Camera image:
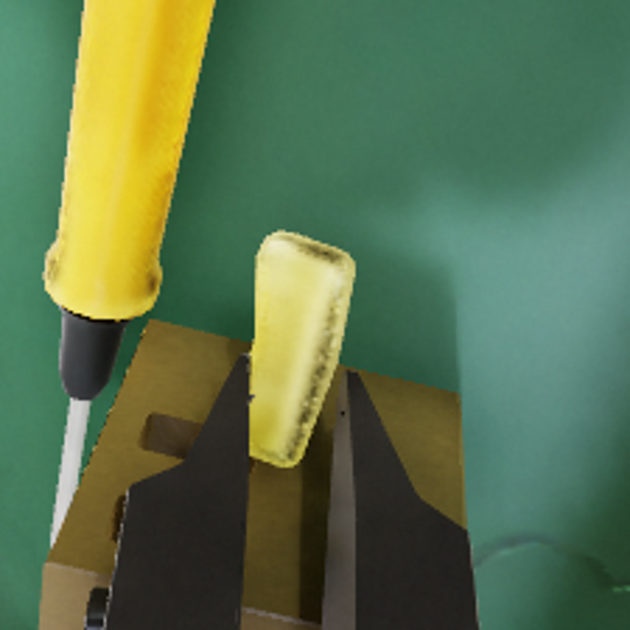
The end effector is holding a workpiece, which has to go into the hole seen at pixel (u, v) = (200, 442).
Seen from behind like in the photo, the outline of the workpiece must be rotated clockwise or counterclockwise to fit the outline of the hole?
counterclockwise
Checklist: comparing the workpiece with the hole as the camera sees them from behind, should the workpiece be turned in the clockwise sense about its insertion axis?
No
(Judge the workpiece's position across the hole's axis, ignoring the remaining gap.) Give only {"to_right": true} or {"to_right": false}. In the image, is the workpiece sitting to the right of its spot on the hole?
{"to_right": true}
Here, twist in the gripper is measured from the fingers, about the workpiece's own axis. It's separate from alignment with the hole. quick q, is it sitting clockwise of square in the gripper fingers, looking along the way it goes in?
yes
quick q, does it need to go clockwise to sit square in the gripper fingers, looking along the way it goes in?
no
